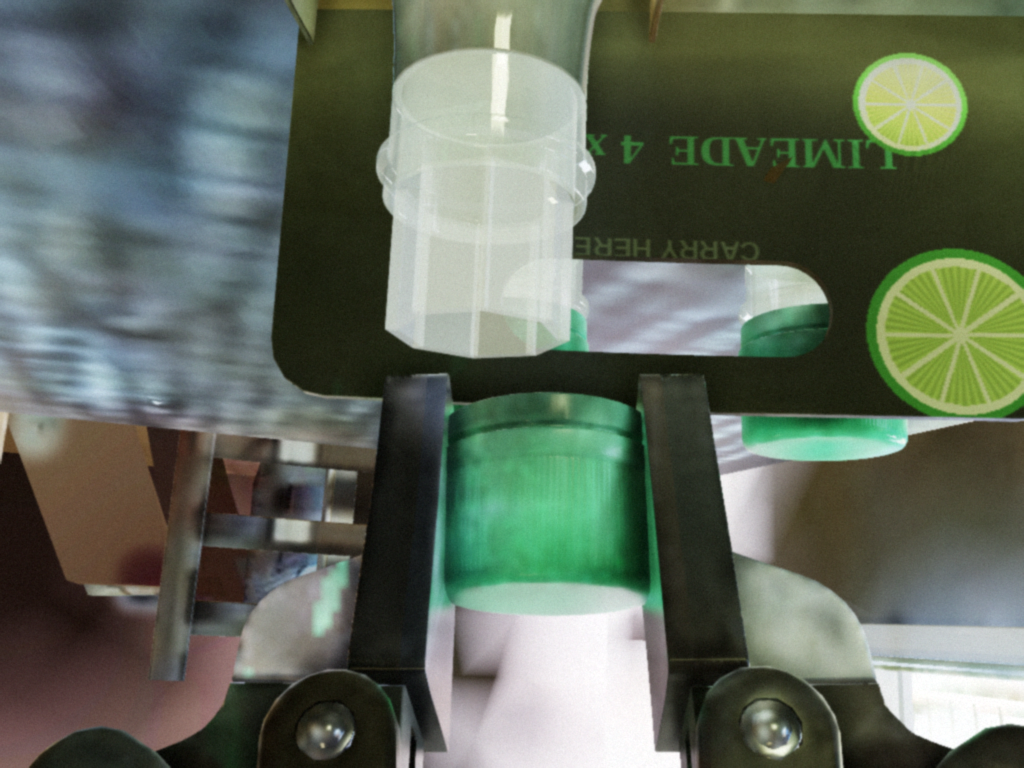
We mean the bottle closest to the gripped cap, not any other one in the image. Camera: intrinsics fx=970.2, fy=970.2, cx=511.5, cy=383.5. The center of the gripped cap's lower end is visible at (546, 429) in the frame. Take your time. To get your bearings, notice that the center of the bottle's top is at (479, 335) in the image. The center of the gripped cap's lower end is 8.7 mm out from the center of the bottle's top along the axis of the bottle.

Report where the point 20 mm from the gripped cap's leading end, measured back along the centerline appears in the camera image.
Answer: (547, 594)
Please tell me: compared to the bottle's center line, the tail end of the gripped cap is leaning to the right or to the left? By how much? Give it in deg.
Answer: right, 1 degree
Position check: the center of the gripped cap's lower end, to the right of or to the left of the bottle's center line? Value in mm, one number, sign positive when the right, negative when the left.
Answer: +8
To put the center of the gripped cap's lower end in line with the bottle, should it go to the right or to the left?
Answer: left
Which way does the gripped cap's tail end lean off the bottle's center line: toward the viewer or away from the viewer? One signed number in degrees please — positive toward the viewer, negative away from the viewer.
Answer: +8
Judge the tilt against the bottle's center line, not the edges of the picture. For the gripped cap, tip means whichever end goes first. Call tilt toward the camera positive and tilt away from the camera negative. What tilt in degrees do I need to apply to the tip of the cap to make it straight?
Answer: +8°
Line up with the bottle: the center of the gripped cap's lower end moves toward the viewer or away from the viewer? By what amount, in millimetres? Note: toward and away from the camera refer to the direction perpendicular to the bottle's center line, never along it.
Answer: toward, 10 mm
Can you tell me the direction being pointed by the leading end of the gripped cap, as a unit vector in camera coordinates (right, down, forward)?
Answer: [0.01, -0.93, 0.37]
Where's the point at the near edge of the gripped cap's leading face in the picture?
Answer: (551, 391)
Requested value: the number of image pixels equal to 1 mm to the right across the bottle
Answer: 8.7
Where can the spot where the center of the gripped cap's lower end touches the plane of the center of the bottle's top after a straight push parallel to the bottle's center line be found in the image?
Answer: (548, 360)
